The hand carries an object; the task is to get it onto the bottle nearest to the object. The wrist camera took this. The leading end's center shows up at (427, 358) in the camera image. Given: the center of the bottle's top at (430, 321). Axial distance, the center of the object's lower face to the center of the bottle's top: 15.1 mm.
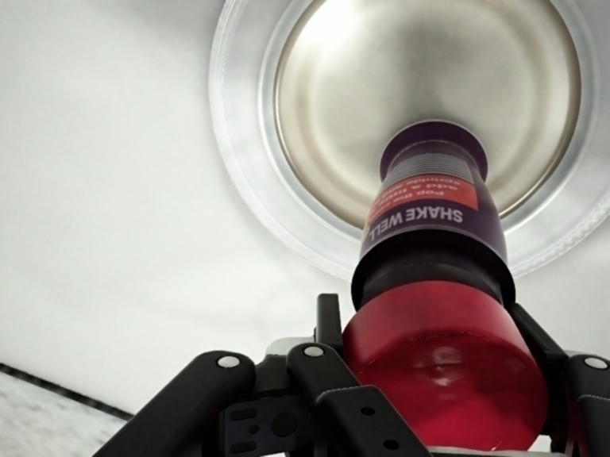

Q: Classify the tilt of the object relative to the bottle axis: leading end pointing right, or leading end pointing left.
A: Left
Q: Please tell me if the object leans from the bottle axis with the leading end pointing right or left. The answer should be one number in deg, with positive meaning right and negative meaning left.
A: -11
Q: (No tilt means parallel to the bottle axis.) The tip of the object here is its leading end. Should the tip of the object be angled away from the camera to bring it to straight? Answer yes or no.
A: no
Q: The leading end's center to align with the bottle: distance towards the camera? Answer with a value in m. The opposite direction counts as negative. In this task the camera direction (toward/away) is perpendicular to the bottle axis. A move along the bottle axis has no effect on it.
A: 0.0002
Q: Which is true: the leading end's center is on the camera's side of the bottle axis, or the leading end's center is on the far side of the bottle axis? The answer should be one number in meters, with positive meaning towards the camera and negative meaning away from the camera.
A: -0.0002
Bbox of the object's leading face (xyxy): [336, 280, 519, 426]
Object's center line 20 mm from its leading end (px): (442, 411)
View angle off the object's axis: 40°
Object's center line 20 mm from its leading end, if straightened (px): (425, 417)
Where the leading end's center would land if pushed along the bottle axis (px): (427, 321)
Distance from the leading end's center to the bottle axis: 0.0007 m
